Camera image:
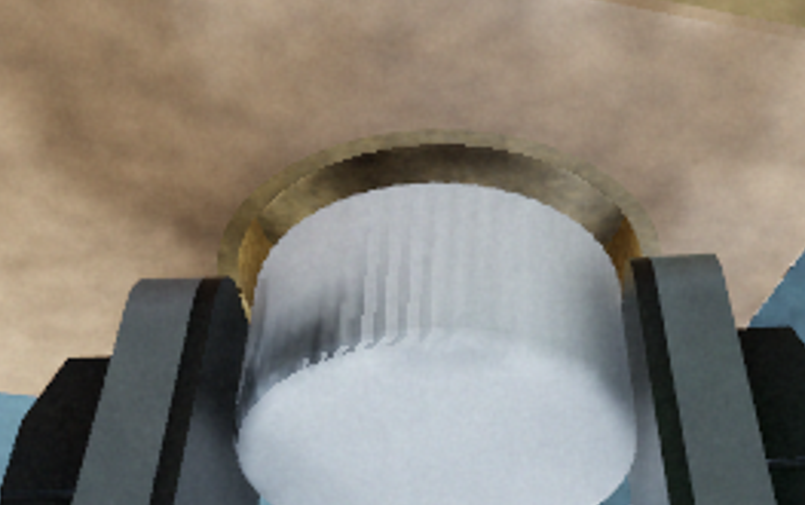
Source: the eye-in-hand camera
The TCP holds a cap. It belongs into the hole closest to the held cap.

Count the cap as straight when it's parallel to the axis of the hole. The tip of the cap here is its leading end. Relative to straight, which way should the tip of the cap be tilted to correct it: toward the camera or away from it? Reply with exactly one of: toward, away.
toward
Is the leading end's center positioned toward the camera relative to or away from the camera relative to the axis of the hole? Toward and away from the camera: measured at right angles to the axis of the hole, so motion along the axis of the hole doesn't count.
toward
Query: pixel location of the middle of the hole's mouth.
(441, 281)
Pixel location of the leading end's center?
(439, 294)
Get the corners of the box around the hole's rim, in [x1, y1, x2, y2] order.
[238, 144, 641, 387]
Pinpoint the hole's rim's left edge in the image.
(239, 282)
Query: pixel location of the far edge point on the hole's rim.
(441, 388)
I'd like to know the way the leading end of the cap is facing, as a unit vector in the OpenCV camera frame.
[-0.02, -0.66, 0.75]
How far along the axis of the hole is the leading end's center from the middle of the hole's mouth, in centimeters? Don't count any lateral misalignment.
0.42 cm
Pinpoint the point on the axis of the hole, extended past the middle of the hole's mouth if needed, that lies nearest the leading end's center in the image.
(441, 318)
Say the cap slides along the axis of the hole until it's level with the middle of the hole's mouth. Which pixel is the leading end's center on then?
(439, 256)
